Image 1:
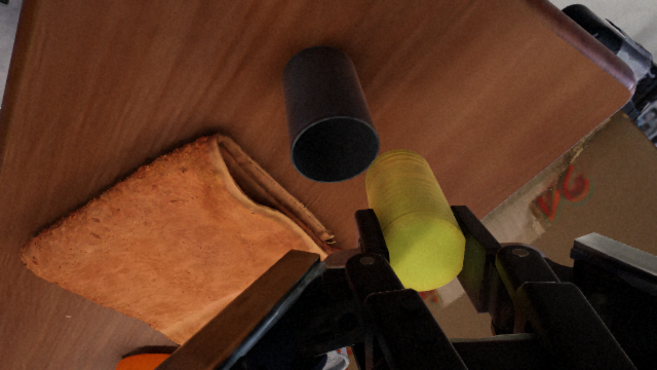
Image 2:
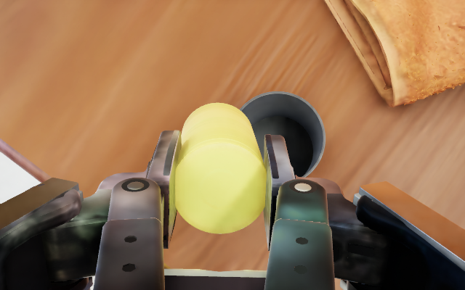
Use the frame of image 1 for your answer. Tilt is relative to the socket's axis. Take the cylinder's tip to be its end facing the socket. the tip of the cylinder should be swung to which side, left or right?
left

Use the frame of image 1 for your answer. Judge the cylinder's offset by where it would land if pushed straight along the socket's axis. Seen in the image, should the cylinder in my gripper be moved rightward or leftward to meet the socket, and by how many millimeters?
Leftward, 24.3 mm

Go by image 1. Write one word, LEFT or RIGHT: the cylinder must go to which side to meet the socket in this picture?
LEFT

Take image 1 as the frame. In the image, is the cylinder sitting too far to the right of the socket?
Yes

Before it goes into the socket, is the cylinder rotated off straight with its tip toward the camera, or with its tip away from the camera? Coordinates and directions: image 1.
It's rotated with its tip away from the camera.

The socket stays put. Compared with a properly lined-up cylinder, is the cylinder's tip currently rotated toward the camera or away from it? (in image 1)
The tip is rotated 23° away from the camera.
